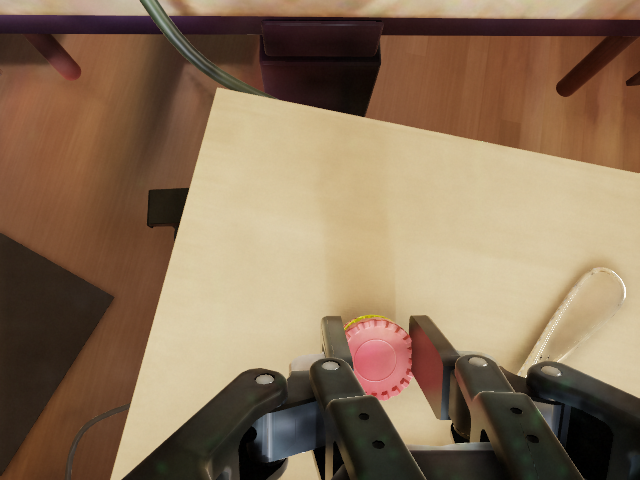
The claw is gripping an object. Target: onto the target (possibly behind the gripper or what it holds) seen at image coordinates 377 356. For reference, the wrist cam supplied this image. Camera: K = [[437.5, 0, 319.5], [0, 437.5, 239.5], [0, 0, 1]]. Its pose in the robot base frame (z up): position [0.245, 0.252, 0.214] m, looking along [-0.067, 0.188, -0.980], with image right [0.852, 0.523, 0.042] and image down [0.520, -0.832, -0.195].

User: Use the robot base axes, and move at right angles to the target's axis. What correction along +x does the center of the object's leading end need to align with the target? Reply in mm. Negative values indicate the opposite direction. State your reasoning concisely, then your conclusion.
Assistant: Move right ≈ 2.8 mm, along [0.85, 0.52, 0.00]
Move toward the bottom of the picture ≈ 0.5 mm, along [0.52, -0.85, 0.00]
x: 2.8 × 0.85 + 0.5 × 0.52 = 2.6 mm
Answer: 2.6
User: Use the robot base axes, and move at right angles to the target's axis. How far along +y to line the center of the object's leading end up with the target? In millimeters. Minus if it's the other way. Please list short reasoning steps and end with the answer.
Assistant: Move right ≈ 2.8 mm, along [0.85, 0.52, 0.00]
Move toward the bottom of the picture ≈ 0.5 mm, along [0.52, -0.85, 0.00]
y: 2.8 × 0.52 + 0.5 × -0.85 = 1.0 mm
Answer: 1.0
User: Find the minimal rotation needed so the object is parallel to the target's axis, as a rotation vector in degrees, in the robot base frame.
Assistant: [-12, -9, 0]
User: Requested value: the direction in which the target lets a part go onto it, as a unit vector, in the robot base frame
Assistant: [0.00, 0.00, -1.00]
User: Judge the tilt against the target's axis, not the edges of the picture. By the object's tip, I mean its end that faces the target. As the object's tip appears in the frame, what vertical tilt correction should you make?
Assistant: Tip tilted down
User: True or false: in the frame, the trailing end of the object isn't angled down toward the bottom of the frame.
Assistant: False
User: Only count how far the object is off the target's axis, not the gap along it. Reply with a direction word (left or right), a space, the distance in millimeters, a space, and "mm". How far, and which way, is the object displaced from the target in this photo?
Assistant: left 2.8 mm
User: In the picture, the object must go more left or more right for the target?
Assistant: More right
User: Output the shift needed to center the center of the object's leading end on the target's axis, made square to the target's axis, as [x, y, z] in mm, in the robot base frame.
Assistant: [2.6, 1.0, 0.0]
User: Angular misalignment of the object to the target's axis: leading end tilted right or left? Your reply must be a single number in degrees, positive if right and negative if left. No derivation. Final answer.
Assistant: -1
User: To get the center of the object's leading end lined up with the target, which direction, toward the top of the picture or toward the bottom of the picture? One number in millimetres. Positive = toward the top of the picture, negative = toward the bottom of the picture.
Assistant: -0.5
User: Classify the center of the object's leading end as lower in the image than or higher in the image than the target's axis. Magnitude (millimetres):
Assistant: 0.5 mm higher
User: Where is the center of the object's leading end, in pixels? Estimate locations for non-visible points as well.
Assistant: (373, 356)
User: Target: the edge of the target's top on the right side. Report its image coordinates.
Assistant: (415, 356)
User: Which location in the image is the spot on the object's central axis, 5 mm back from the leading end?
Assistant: (376, 361)
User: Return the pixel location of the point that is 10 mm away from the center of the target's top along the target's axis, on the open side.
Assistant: (381, 358)
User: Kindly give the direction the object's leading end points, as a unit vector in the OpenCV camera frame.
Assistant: [-0.06, -0.06, 1.00]
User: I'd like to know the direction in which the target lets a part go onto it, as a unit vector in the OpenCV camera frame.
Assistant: [-0.04, 0.20, 0.98]
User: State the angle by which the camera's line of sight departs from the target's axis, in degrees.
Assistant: 10
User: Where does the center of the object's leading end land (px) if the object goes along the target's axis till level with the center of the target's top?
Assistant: (370, 355)
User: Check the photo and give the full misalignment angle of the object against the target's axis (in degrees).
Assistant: 15
